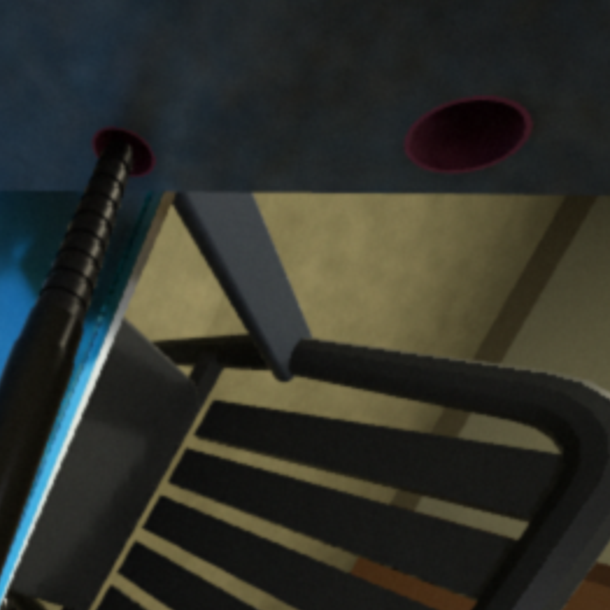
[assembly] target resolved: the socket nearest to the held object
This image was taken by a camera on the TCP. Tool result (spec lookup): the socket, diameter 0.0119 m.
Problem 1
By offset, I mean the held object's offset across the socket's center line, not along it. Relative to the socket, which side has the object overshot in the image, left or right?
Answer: Left
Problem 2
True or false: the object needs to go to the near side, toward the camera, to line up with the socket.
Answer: False
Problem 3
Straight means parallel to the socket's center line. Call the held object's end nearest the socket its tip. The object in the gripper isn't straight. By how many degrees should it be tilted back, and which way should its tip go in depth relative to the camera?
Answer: 15°, tip toward the camera
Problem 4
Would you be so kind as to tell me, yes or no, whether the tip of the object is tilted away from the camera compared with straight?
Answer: Yes
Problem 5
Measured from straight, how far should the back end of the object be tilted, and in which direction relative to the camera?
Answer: 15°, away from the camera
